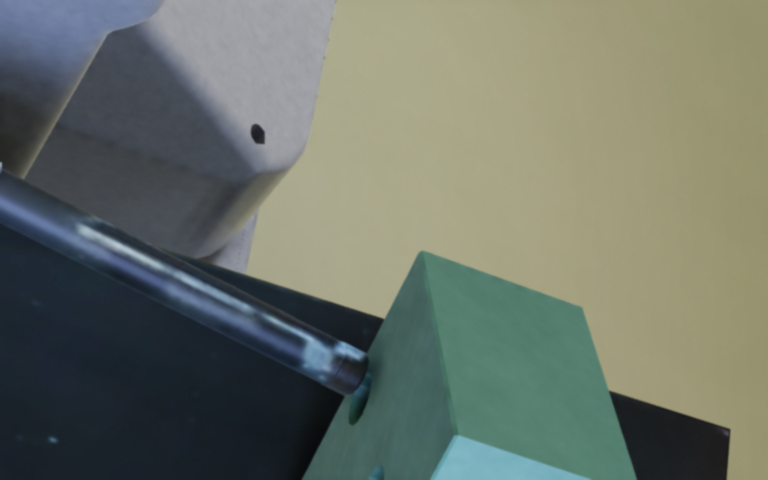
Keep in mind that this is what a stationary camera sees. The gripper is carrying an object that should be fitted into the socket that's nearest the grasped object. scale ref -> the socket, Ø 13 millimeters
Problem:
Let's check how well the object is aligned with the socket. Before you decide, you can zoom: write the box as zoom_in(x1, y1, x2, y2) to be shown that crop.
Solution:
zoom_in(170, 210, 440, 480)
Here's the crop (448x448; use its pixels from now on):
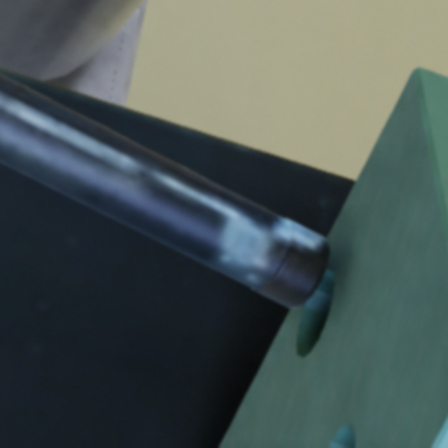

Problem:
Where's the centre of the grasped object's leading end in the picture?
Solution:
(309, 274)

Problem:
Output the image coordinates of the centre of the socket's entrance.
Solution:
(315, 313)

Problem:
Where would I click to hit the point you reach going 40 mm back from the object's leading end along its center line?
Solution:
(63, 149)

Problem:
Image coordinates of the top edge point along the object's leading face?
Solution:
(327, 237)

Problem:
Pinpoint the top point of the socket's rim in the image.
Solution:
(330, 269)

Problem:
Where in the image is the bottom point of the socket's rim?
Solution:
(300, 358)

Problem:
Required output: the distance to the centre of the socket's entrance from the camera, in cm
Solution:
47.5 cm

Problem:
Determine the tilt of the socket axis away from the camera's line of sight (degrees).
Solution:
73.9°

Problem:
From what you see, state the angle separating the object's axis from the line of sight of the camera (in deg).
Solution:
67.2°

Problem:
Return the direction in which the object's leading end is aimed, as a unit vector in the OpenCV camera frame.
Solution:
[0.82, 0.44, 0.37]

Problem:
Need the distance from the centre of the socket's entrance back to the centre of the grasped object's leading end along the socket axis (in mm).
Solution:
3.4 mm

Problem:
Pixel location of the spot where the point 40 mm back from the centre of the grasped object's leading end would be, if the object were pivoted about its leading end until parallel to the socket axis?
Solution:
(39, 183)

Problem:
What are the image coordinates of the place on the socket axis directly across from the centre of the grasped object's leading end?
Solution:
(293, 306)

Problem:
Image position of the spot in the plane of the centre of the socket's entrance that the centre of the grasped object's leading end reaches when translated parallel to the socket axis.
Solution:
(331, 281)

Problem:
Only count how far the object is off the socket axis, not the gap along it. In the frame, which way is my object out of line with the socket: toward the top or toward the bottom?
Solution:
top

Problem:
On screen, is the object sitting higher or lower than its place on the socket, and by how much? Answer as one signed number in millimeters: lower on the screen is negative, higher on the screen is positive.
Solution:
+5.0 mm

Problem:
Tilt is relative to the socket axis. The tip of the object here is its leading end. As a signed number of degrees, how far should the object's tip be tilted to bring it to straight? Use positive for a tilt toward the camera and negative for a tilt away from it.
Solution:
+7.3°

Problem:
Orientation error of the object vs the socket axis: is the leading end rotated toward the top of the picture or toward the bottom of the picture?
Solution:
down

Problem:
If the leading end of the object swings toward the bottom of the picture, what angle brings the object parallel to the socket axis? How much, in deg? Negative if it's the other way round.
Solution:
-7.4

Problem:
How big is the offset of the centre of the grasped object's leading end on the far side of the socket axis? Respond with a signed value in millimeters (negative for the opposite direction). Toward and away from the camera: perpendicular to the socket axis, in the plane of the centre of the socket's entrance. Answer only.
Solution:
-2.8

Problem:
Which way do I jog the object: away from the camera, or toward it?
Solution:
away

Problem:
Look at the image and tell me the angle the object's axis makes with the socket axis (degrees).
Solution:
10.4°
